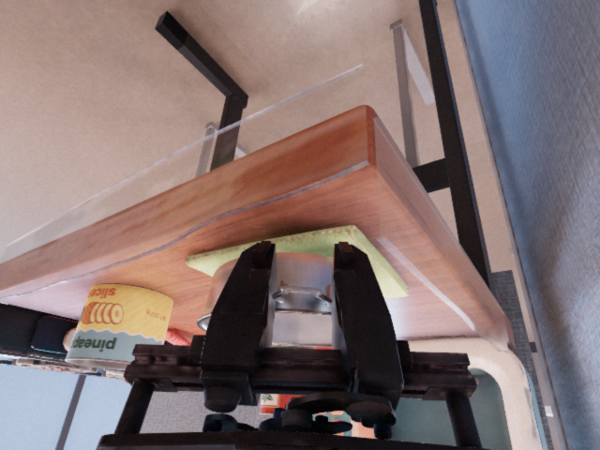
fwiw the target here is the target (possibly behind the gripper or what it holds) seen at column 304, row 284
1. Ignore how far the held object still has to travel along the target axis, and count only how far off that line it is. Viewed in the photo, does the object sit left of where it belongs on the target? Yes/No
Yes
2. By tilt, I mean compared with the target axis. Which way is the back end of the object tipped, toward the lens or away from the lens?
Away from the lens
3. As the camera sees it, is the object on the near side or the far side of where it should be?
the near side
